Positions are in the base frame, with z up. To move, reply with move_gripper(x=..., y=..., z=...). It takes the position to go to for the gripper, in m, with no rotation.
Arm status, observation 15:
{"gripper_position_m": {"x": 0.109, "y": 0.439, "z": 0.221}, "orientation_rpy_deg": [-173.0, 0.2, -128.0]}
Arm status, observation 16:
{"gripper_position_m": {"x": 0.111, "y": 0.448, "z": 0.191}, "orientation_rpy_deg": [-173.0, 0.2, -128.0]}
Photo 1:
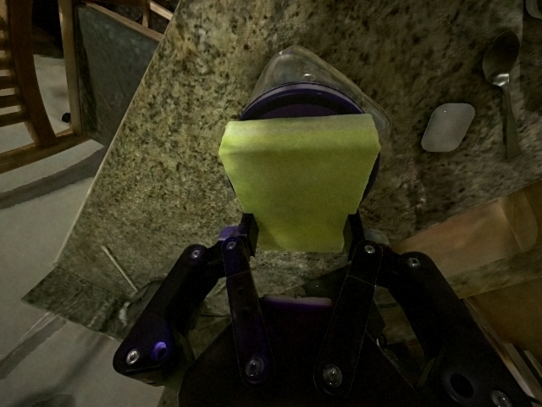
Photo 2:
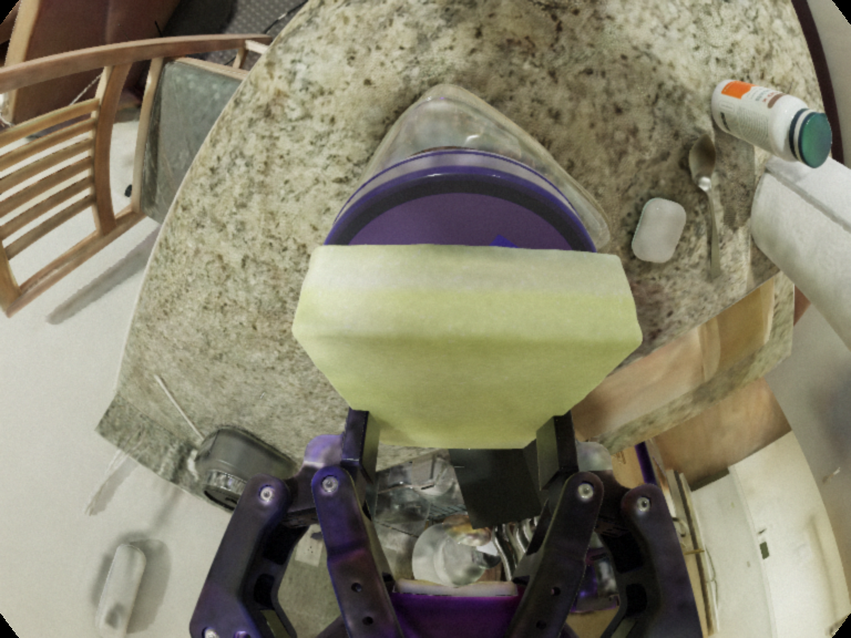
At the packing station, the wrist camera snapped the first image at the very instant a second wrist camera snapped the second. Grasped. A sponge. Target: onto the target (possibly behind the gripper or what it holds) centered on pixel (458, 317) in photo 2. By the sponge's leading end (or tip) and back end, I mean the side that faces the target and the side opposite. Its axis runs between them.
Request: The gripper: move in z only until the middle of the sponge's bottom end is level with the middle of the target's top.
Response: move_gripper(x=0.111, y=0.448, z=0.171)
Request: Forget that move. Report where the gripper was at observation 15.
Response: {"x": 0.109, "y": 0.439, "z": 0.221}
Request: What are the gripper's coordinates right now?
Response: {"x": 0.111, "y": 0.448, "z": 0.191}
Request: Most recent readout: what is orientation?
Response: [-173.0, 0.2, -128.0]
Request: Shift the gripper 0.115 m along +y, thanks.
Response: move_gripper(x=0.111, y=0.563, z=0.191)
